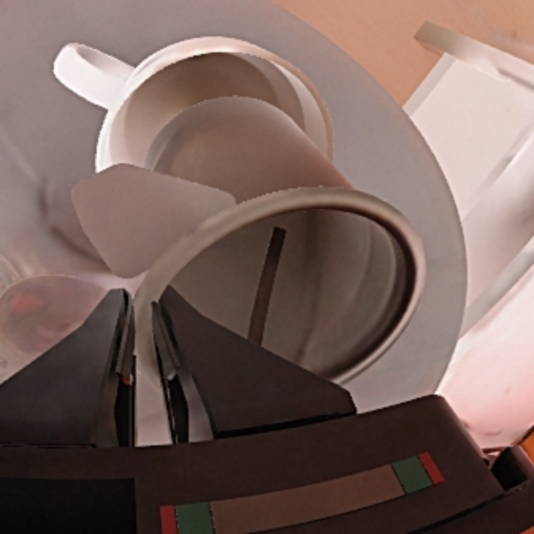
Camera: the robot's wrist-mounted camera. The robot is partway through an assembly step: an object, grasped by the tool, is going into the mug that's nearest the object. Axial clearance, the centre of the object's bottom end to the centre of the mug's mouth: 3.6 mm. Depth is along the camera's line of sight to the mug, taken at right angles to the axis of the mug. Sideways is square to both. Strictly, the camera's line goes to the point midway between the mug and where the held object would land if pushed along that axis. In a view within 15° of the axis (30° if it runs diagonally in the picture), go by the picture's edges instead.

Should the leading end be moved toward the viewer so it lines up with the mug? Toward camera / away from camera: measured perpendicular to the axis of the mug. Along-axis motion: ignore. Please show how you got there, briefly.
Leading end at (227, 178), mug at (220, 166)
Gap along the axis ≈ 3.6 mm
Pushed straight in, it lands at (226, 174)
Its miss has a component of 9.1 px away from the viewer
Scale that way ≈ 2.11 px/mm
Offset = 9.1 / 2.11 = 4.3 mm
=> Yes
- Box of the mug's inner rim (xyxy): [103, 52, 327, 260]
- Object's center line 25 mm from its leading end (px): (240, 210)
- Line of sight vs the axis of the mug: 28 degrees
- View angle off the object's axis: 31 degrees
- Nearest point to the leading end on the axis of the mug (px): (221, 170)
